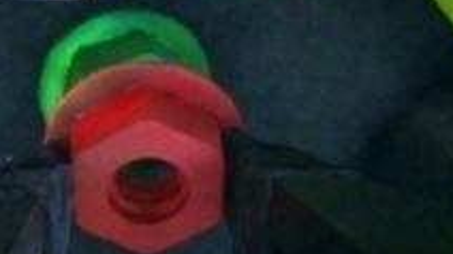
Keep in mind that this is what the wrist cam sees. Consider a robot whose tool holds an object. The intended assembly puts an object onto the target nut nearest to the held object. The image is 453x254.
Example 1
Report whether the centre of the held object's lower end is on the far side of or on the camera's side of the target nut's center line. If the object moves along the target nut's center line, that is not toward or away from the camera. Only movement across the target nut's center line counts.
camera's side
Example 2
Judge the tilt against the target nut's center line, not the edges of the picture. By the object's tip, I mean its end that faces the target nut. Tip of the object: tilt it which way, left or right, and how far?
7° to the left
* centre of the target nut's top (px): [134, 119]
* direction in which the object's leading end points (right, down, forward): [0.02, -0.50, 0.87]
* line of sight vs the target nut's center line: 32 deg
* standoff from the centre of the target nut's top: 12.0 mm
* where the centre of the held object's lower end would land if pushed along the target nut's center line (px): [132, 111]
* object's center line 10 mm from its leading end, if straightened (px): [154, 178]
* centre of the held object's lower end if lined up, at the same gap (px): [145, 154]
